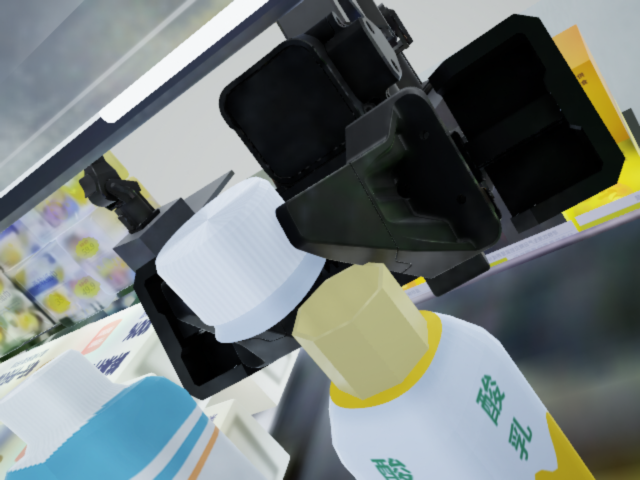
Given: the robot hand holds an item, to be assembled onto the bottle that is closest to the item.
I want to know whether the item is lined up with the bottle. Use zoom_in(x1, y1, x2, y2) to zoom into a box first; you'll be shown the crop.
zoom_in(170, 160, 470, 460)
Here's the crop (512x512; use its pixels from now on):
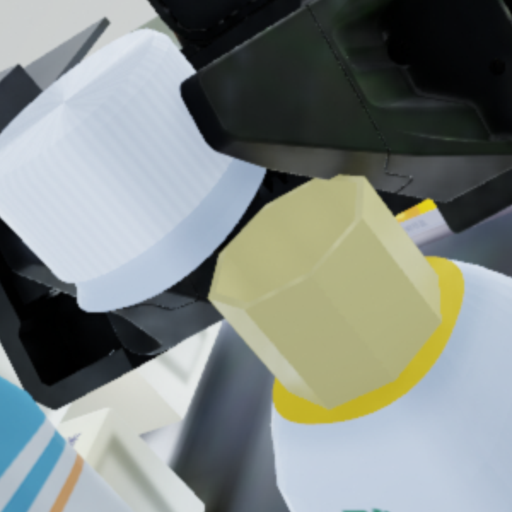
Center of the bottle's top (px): [285, 238]
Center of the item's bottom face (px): [171, 225]
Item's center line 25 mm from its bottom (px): [70, 109]
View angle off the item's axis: 69°
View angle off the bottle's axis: 65°
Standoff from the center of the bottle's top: 11.7 mm
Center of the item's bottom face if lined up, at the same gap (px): [242, 184]
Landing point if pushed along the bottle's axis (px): [215, 276]
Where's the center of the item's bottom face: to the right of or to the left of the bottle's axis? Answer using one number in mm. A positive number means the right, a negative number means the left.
-12.7
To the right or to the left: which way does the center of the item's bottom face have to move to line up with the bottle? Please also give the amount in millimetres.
Right, 12.7 mm
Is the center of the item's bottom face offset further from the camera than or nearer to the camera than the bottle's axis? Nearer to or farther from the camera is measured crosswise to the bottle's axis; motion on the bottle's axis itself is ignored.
Further
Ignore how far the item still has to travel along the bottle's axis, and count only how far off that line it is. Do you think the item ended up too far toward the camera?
No
